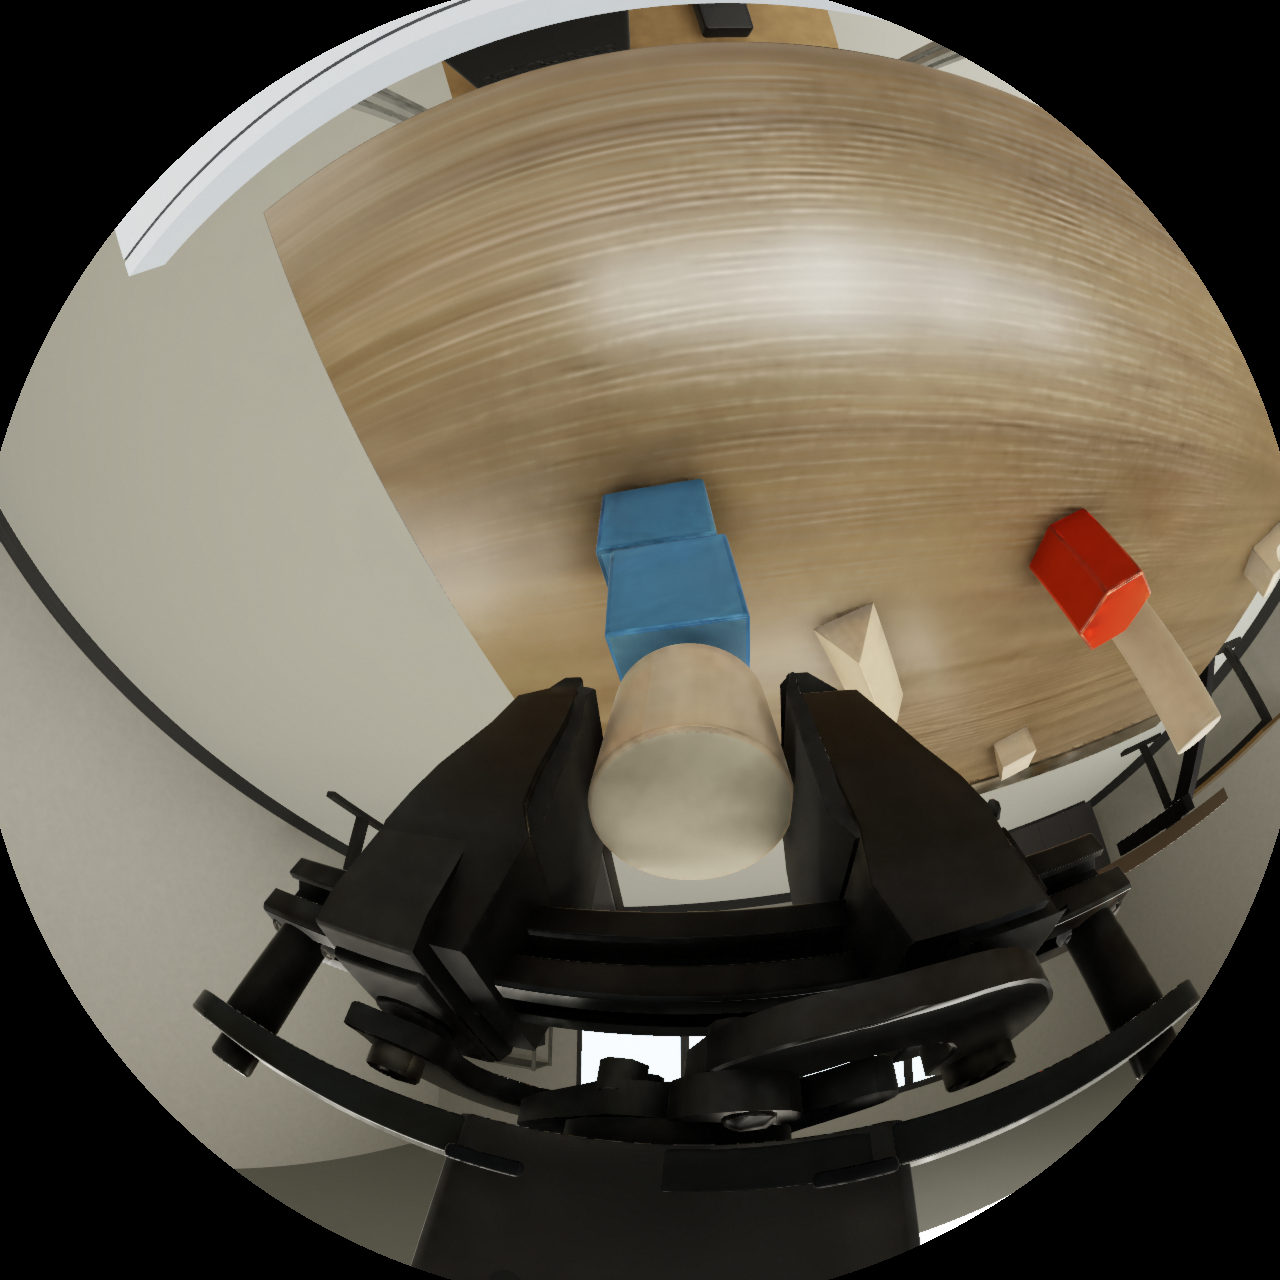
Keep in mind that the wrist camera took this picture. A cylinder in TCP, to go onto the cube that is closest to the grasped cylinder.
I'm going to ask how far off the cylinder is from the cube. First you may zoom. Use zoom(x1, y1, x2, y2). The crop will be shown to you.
zoom(470, 520, 920, 970)
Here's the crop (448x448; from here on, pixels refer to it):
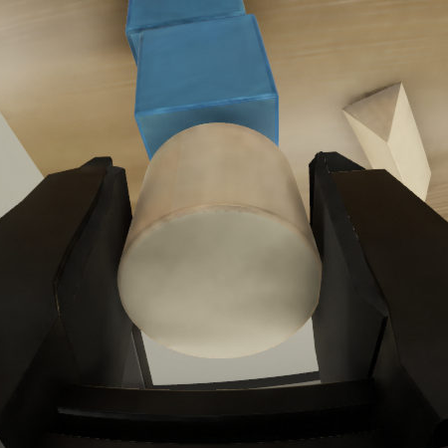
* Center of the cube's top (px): (213, 149)
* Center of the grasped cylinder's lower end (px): (219, 192)
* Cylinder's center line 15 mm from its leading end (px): (219, 237)
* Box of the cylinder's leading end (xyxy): [144, 121, 295, 253]
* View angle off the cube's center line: 51°
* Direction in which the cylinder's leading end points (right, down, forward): [0.10, -0.35, 0.93]
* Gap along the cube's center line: 12.8 mm
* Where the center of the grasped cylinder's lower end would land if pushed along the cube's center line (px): (215, 141)
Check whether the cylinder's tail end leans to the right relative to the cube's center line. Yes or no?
No
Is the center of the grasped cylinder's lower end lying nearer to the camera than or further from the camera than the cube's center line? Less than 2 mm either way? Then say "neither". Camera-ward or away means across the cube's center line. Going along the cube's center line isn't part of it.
Nearer
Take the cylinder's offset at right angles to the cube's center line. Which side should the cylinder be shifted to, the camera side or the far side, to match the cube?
The far side, 2.6 mm.
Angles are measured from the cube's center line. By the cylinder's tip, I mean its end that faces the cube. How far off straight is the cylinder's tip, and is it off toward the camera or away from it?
27°, away from the camera
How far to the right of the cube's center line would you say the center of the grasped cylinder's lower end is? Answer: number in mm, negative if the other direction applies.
0.6
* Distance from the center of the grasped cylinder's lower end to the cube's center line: 2.6 mm
